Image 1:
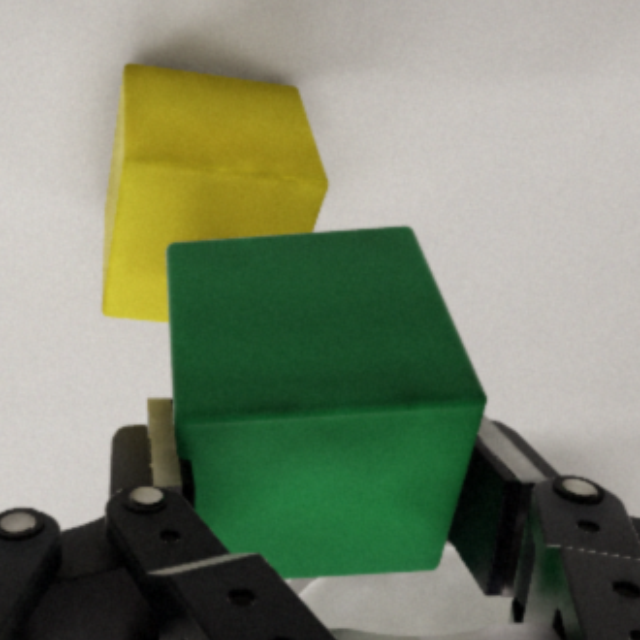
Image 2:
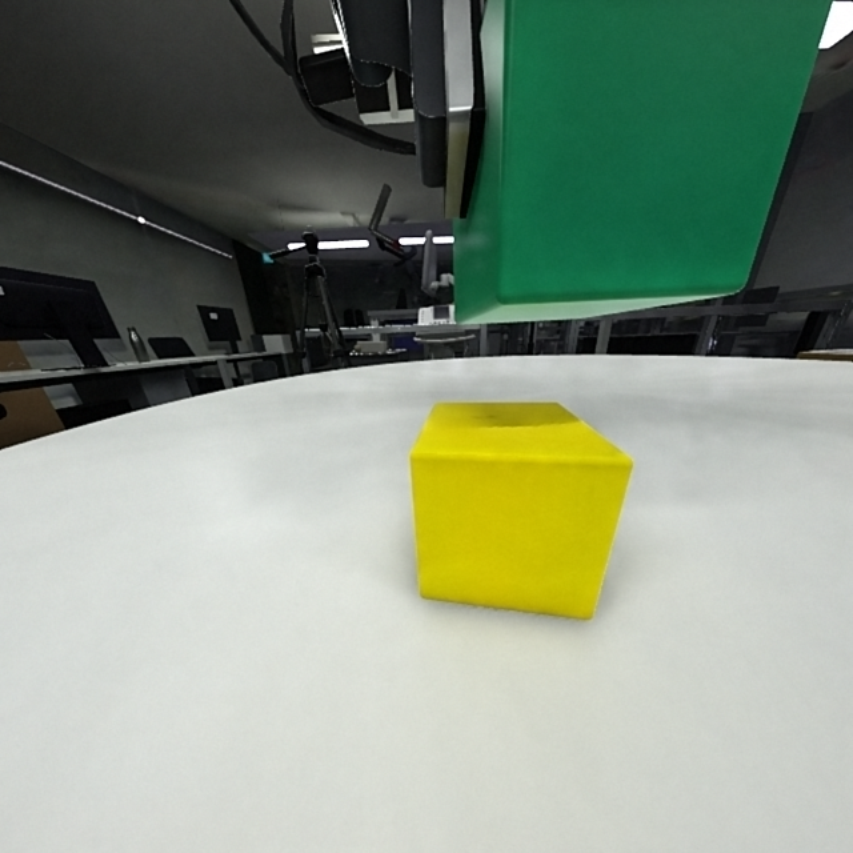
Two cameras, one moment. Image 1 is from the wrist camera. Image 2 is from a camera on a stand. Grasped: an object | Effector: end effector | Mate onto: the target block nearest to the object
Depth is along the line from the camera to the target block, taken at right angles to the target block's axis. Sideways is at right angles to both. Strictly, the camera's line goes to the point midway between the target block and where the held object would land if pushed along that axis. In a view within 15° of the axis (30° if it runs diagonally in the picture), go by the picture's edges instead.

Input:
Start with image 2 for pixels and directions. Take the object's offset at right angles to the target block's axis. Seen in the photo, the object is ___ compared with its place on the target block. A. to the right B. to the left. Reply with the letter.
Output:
A

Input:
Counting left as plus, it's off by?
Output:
-12.2 mm

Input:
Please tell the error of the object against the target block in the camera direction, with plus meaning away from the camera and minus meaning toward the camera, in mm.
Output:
+8.6 mm

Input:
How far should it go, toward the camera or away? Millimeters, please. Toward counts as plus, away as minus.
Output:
+8.6 mm
